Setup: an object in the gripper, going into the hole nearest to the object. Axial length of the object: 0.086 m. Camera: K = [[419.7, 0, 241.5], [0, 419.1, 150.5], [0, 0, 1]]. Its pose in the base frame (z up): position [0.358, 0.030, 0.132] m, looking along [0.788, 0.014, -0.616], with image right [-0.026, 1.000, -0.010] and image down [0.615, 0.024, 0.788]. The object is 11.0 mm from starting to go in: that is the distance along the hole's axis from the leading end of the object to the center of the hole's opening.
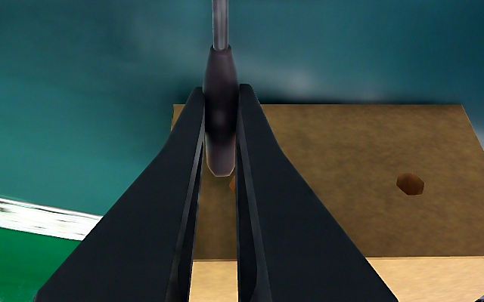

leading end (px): (221, 168)
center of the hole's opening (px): (243, 184)
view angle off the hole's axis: 33°
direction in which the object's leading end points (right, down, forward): [-0.03, 0.61, 0.79]
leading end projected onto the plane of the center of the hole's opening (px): (222, 185)
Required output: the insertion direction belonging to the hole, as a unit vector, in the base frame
[1.00, 0.00, 0.00]
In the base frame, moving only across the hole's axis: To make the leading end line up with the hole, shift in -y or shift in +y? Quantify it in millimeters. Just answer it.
+y, 8.1 mm
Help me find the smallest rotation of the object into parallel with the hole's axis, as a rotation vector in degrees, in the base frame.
[0, 0, 1]
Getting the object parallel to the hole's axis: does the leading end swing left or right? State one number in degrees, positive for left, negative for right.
0
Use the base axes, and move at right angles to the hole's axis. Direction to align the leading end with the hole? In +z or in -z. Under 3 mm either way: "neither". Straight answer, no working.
neither
